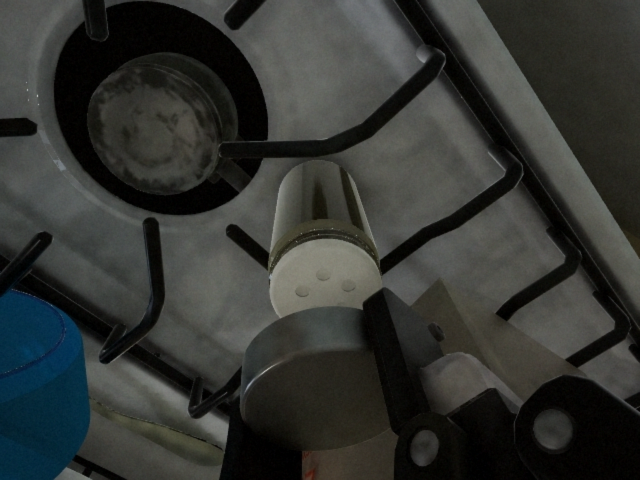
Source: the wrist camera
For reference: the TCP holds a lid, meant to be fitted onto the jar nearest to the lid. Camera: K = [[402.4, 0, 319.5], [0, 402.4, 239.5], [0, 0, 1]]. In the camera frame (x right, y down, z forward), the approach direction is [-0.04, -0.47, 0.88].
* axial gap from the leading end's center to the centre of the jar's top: 31.8 mm
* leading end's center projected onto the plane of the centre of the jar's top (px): (319, 295)
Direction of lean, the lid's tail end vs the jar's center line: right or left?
right
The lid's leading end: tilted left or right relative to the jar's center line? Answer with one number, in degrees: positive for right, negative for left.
-4
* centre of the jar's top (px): (326, 294)
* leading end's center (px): (323, 363)
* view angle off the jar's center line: 36°
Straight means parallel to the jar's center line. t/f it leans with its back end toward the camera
false
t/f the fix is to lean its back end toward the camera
true
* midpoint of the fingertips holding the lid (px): (328, 355)
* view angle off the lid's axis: 53°
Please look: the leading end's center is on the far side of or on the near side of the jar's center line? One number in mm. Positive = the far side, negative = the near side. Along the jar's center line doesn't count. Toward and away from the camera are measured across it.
0.4
